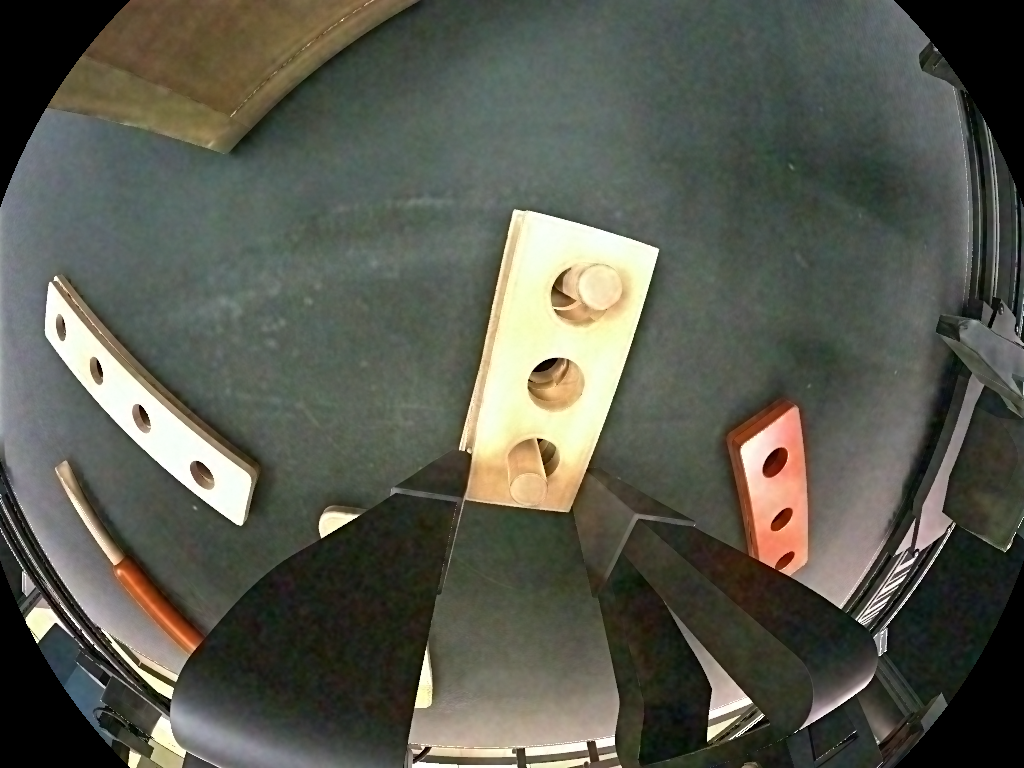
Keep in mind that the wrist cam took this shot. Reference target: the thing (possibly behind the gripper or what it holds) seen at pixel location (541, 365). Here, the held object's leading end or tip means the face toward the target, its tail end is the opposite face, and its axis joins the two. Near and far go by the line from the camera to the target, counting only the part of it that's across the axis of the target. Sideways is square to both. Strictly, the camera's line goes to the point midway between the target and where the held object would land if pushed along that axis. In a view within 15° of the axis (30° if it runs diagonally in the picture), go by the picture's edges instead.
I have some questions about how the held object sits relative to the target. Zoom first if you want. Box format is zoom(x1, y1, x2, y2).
zoom(340, 70, 930, 660)
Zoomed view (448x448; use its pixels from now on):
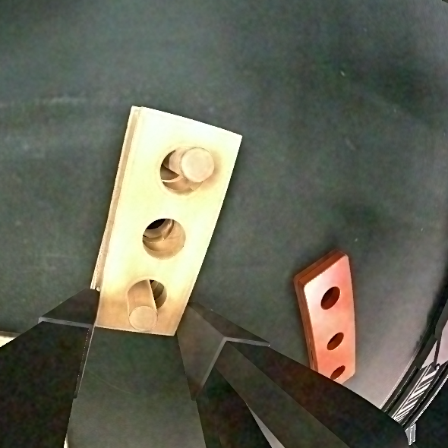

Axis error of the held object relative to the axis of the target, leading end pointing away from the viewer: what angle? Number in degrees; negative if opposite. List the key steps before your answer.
If it were straight, the held object would be seen about 21° from end-on
It's seen about 25° from end-on
Its tail end leans 25 - 21 = 4° away from the viewer, so its leading end points toward the viewer
Final answer: -4

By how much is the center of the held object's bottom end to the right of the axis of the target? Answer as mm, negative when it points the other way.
0.4
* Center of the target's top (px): (153, 224)
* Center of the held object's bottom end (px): (159, 234)
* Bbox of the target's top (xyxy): [90, 104, 223, 320]
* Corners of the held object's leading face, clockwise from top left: (139, 107), (234, 134), (171, 326), (94, 317)
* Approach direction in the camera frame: [-0.06, -0.33, 0.94]
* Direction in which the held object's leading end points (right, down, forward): [-0.07, -0.39, 0.92]
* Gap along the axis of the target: 5.0 mm
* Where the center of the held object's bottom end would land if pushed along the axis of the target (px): (157, 229)
